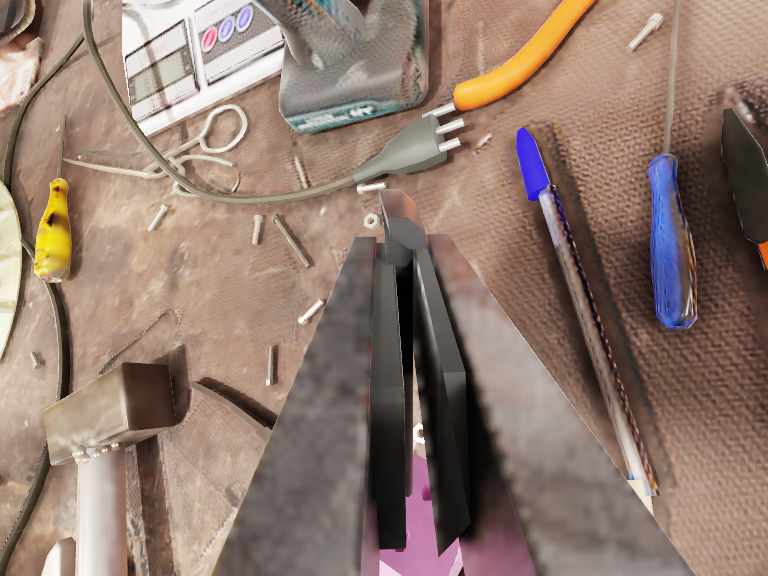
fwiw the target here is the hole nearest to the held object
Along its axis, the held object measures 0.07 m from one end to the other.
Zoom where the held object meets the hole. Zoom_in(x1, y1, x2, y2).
zoom_in(330, 356, 550, 576)
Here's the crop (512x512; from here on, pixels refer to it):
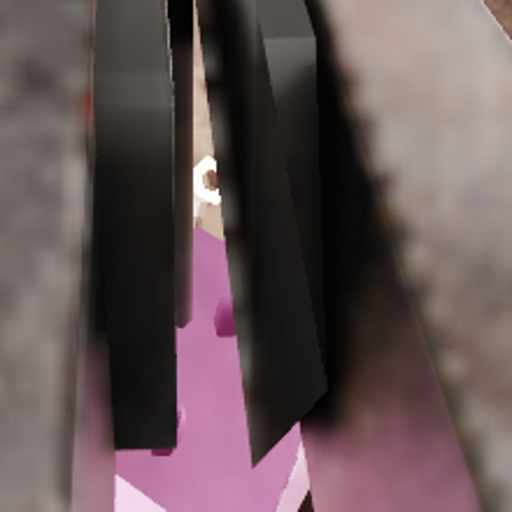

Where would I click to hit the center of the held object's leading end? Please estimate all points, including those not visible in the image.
[186, 321]

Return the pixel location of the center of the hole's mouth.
[166, 428]

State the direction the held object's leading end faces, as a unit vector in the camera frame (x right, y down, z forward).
[0.06, 0.88, 0.47]

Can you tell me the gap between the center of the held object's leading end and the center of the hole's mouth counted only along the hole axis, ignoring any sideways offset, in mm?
18 mm

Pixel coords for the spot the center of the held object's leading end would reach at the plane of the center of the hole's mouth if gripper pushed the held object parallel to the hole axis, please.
[163, 422]

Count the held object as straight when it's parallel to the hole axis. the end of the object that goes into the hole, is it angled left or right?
right

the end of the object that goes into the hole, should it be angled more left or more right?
left

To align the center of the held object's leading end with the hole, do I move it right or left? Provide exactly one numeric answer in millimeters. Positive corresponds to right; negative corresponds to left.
+1
